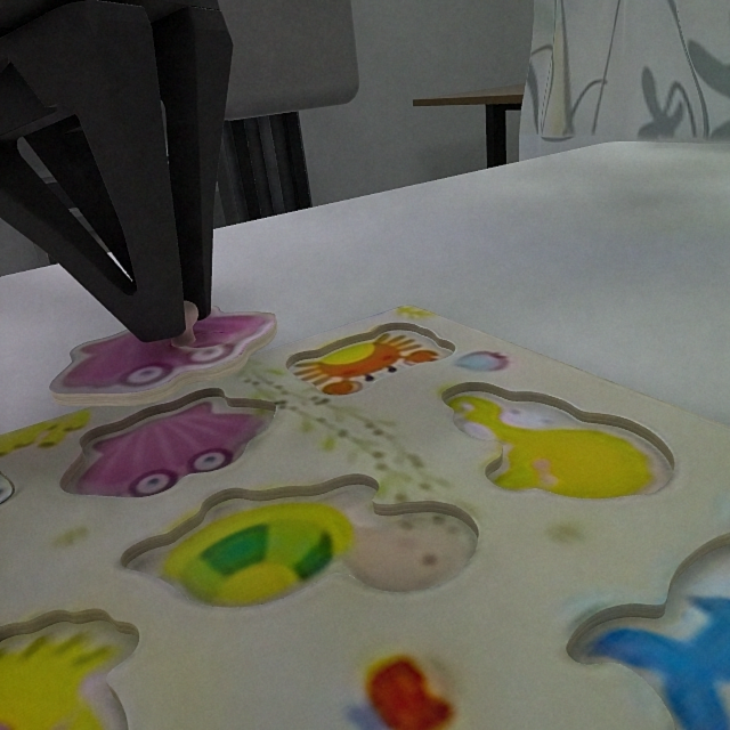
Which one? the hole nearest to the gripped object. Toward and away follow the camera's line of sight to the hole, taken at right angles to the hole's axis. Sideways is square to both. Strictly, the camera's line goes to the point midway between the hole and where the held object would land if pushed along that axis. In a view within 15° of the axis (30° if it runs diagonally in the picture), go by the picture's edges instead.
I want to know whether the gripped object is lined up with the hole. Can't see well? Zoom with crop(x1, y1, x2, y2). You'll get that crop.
crop(0, 150, 410, 560)
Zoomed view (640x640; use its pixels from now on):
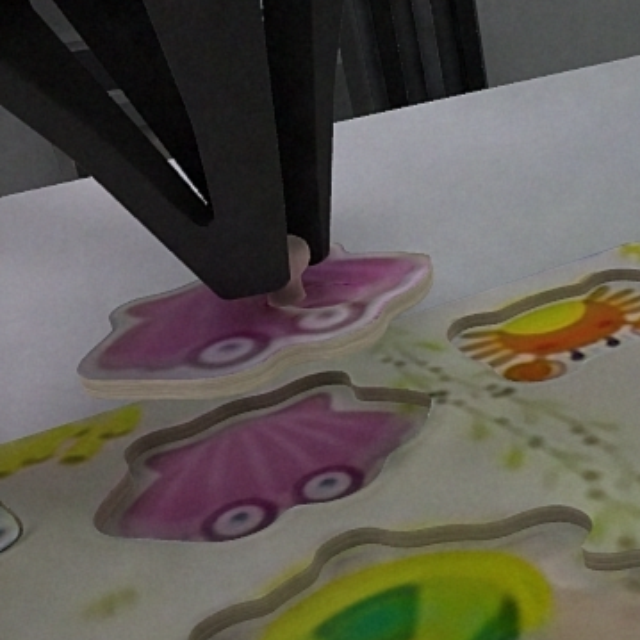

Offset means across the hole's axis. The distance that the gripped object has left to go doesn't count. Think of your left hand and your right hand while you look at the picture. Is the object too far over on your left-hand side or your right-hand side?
It's too far over on the right-hand side.

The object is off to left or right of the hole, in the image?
Right

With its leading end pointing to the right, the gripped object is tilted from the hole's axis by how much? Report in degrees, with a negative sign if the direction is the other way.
+0.2
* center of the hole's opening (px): x=271, y=450
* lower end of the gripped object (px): x=269, y=321
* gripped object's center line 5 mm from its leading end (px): x=262, y=297
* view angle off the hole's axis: 61.5 deg
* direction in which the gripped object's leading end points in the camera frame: [0.12, 0.89, 0.43]
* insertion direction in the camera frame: [0.11, 0.90, 0.43]
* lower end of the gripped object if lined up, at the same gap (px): x=235, y=328
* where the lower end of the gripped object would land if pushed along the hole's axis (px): x=303, y=443
